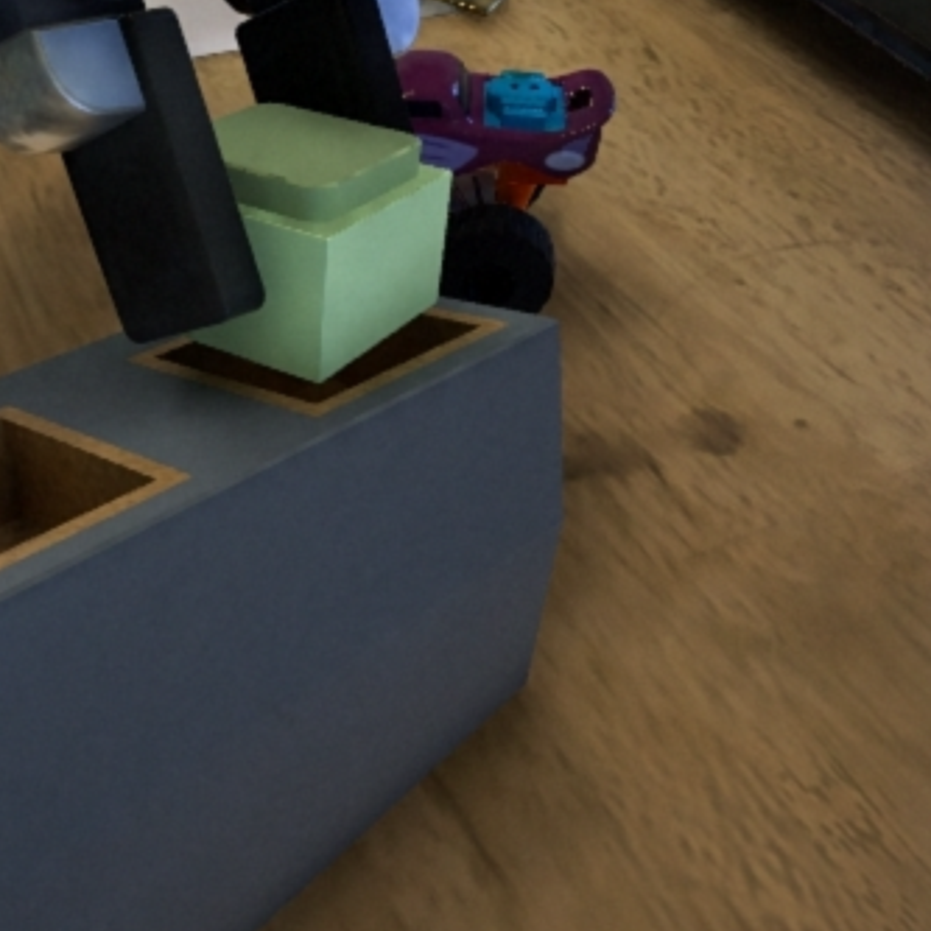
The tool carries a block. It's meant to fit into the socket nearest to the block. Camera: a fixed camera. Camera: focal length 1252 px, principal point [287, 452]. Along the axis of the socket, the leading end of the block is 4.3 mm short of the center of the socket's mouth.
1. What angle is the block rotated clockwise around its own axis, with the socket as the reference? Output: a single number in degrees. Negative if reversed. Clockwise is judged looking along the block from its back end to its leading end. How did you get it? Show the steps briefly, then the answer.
Across its leading end, its midline runs from [193, 280] to [382, 340]
Matched to the socket, that would run from [209, 273] to [367, 348]
So it's rolled about 12° counterclockwise
So: -12
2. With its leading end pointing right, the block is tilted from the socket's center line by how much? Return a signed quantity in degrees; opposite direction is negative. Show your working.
Leading end at [283, 309]
20 mm back along its center line: [290, 169]
If it were straight, that would be at [267, 165]
The difference has a component of 22.3 px right
At about 7.62 px/mm, that's 22.3 / 7.62 = 2.9 mm
Its back end leans asin(2.9 / 20) = 8° that way, so its leading end points left
So: -8
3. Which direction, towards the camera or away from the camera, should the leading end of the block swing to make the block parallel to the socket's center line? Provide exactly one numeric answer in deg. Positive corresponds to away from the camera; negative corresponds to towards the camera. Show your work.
If it were straight, the block would be seen about 72° from end-on
It's seen about 65° from end-on
Its back end leans 72 - 65 = 7° towards the camera, so its leading end points away from the camera
So: -7
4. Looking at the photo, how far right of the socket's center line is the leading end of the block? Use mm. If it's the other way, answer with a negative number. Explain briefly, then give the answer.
Leading end at [283, 309], socket at [316, 341]
Gap along the axis ≈ 4.3 mm
Pushed straight in, it lands at [287, 338]
Its miss has a component of 28.7 px left
Scale that way ≈ 7.19 px/mm
Offset = 28.7 / 7.19 = 4.0 mm
So: -4.0
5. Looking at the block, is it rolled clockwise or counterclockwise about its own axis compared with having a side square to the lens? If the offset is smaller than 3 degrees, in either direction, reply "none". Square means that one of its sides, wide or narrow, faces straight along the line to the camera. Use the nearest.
Clockwise
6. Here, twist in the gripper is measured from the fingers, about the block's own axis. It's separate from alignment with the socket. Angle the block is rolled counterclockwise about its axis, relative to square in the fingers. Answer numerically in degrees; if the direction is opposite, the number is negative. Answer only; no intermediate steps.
9
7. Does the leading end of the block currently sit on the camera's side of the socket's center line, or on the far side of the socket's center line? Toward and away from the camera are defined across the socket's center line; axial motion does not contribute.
Far side
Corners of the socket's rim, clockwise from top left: [152, 357], [316, 292], [482, 325], [315, 404]
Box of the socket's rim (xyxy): [152, 292, 482, 404]
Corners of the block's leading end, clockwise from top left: [121, 316], [255, 248], [437, 302], [318, 385]
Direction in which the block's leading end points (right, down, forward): [-0.05, 0.86, 0.52]
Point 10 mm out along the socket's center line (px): [309, 271]
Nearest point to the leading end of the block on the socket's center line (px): [313, 312]
